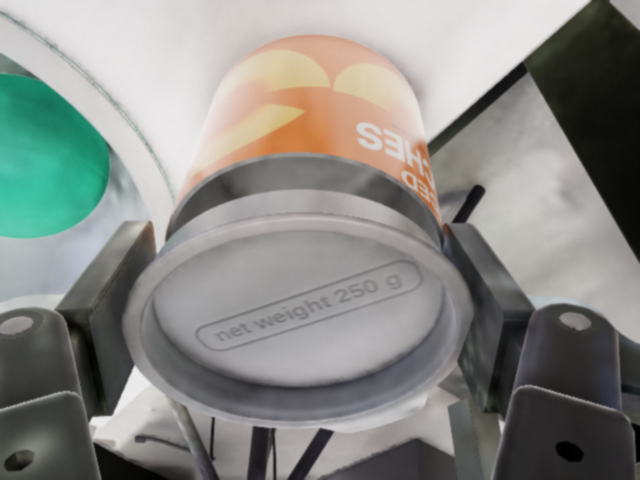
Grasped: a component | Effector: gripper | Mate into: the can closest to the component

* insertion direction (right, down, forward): [0.04, -0.69, 0.72]
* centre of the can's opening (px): (305, 267)
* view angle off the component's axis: 51°

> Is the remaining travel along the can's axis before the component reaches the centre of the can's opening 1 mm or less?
no
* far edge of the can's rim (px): (299, 346)
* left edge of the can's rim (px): (170, 257)
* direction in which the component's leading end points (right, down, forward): [-0.04, -0.69, 0.72]

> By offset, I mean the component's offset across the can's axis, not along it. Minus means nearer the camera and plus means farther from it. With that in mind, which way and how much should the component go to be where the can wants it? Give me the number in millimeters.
+5.1 mm
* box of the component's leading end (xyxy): [148, 189, 449, 386]
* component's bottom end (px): (300, 306)
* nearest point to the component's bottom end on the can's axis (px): (301, 322)
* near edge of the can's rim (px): (314, 155)

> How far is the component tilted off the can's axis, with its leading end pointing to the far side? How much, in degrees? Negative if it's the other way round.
0
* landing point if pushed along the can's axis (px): (304, 252)

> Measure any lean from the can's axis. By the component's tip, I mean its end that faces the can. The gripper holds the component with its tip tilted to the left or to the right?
The tip is tilted to the left.
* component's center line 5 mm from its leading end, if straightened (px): (298, 326)
